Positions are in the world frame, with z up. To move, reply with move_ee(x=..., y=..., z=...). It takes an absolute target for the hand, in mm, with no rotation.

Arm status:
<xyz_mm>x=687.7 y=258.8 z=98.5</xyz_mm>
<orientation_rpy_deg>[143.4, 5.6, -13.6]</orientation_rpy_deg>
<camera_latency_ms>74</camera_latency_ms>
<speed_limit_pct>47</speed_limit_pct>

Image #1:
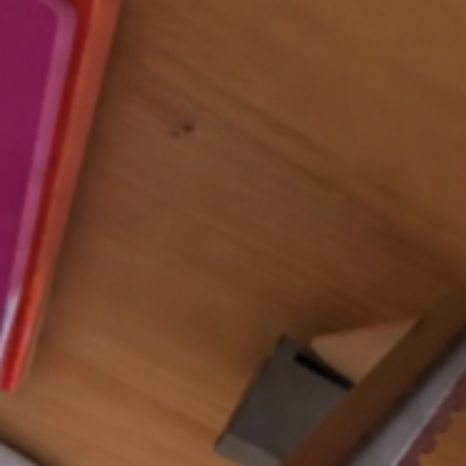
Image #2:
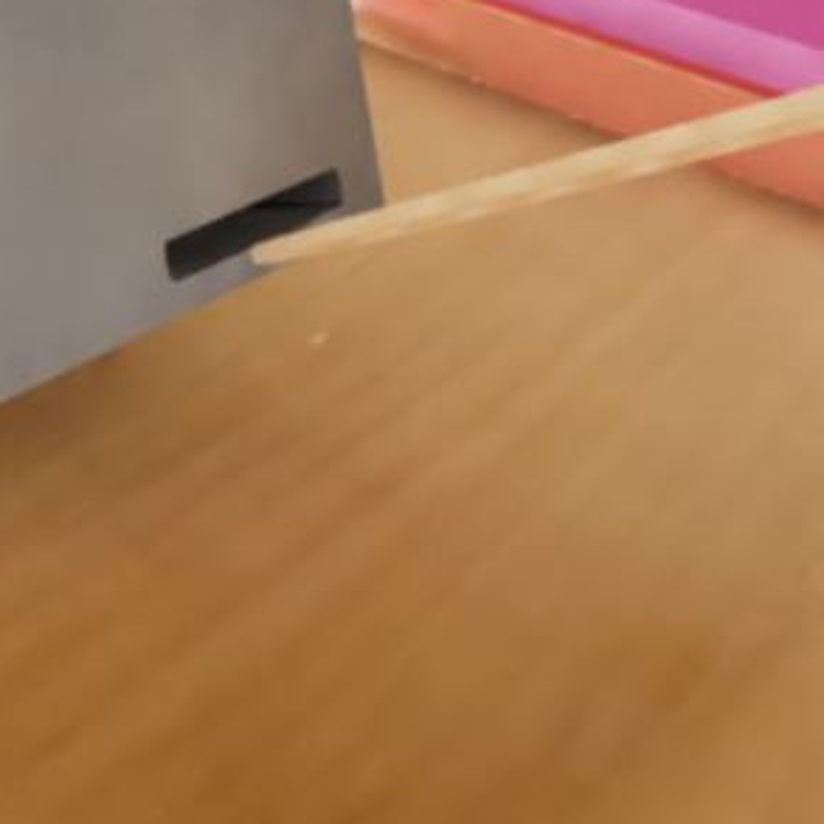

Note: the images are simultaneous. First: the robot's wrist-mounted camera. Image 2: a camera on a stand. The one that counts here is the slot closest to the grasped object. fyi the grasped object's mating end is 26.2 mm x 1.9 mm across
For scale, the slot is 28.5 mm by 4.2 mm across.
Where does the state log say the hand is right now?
x=687.7 y=258.8 z=98.5
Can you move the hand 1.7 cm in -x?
move_ee(x=670.7, y=258.8, z=98.5)
